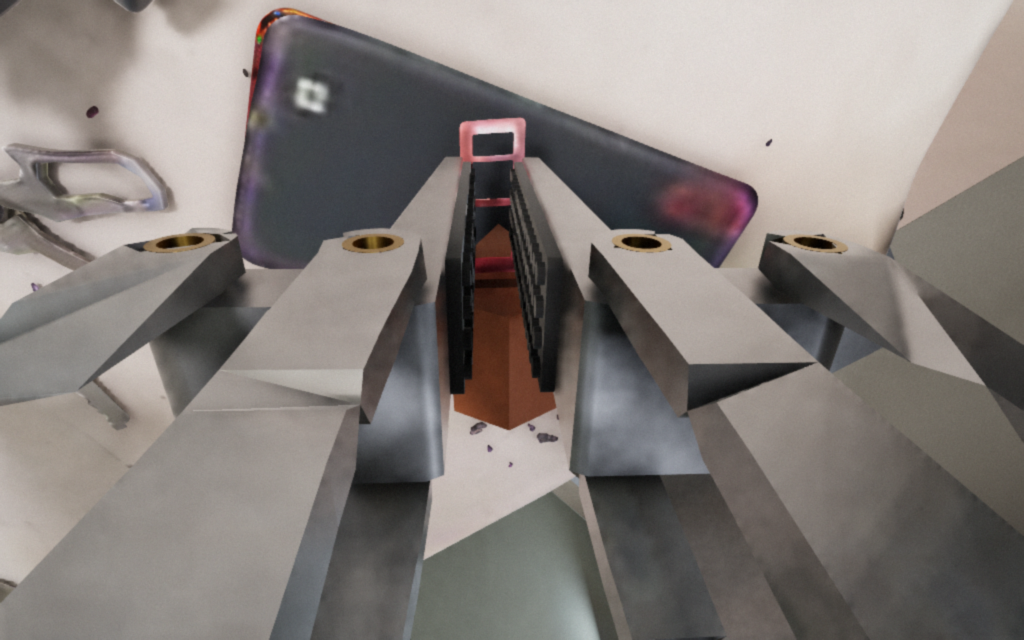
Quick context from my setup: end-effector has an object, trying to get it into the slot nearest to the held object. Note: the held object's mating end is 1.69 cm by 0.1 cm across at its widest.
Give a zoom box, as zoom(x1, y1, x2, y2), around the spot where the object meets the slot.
zoom(370, 60, 640, 330)
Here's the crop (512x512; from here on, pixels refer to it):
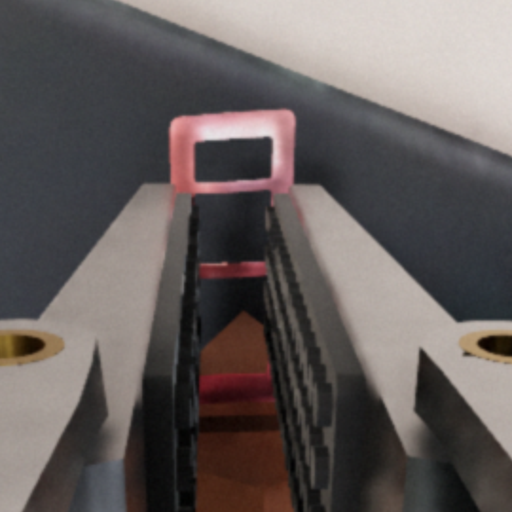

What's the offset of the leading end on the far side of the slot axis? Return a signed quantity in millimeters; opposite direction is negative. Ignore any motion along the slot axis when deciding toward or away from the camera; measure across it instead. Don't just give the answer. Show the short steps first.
Leading end at x=229, y=403, slot at x=256, y=423
Gap along the axis ≈ 2.0 mm
Pushed straight in, it lands at x=230, y=416
Its miss has a component of 6.8 px farther from the camera
Scale that way ≈ 3.29 px/mm
Offset = 6.8 / 3.29 = 2.1 mm
So: 2.1

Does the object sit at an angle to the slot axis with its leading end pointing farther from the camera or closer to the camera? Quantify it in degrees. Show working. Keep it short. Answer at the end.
If it were straight, the object would be seen about 63° from end-on
It's seen about 72° from end-on
Its tail end leans 72 - 63 = 9° farther from the camera, so its leading end points closer to the camera
So: 9° closer

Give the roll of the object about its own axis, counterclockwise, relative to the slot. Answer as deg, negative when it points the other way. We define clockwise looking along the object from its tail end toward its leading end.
-1
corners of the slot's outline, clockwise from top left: x=183, y=416, x=326, y=413, x=331, y=429, x=183, y=433
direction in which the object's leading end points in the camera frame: [0.00, 0.92, 0.39]
